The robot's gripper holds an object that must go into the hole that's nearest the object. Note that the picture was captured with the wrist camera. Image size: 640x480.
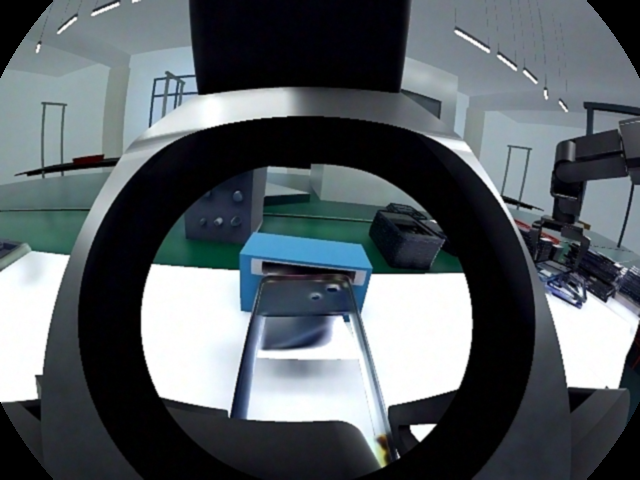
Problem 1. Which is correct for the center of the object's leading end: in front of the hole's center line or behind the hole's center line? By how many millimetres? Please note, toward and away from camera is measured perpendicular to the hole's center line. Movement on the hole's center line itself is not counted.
4 mm behind
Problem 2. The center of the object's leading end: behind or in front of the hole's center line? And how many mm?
4 mm behind
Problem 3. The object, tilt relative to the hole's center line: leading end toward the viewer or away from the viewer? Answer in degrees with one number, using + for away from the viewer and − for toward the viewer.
-4
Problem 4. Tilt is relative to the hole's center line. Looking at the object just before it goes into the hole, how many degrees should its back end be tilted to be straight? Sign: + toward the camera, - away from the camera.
+4°
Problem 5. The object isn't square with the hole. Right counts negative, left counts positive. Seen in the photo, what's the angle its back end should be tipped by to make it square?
2°
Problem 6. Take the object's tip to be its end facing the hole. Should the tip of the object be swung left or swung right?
It should be swung right.
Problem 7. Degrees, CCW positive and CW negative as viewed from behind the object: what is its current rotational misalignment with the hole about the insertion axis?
7°
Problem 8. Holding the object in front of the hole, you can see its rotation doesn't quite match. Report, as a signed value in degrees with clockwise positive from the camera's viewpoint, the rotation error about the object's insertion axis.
-7 degrees
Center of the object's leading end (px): [304, 277]
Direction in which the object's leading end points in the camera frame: [-0.06, -0.42, 0.90]
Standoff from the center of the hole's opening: 2 mm
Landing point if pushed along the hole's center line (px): [305, 276]
